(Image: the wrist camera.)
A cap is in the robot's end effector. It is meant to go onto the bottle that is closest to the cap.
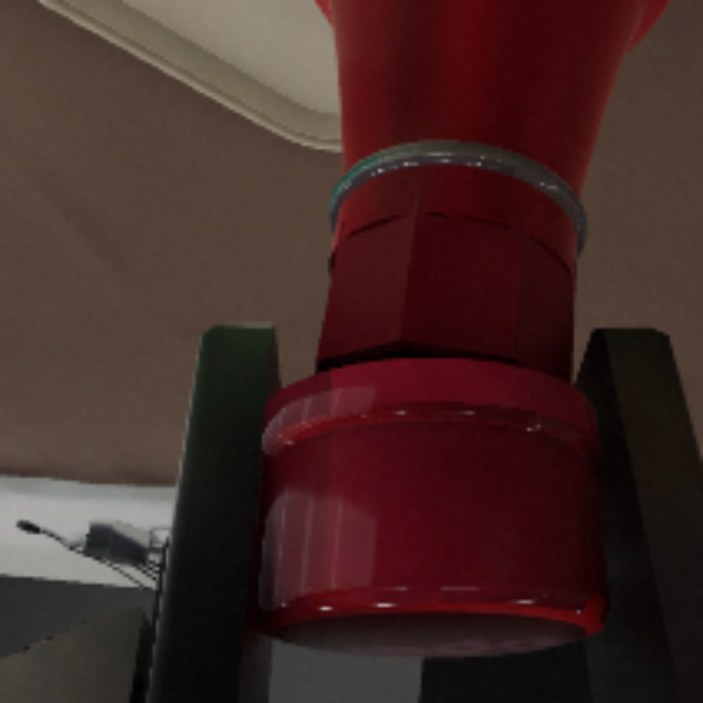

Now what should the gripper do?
Swing the cap's tail end 7 degrees left, pivoting on its leading end. Shift the cap 1.5 mm farther from the camera. Then push it straight on.

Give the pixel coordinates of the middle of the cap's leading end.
(427, 428)

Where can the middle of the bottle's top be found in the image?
(437, 400)

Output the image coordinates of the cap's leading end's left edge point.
(260, 427)

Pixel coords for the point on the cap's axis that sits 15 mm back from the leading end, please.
(429, 606)

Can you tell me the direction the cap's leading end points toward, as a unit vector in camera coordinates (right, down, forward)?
[0.00, -0.88, 0.47]

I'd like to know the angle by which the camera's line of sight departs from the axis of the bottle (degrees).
68 degrees

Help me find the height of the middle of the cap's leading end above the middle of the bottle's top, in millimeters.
3.3 mm

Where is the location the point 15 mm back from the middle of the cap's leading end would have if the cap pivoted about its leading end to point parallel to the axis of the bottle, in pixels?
(406, 604)

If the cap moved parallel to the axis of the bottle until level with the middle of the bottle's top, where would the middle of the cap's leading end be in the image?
(431, 393)
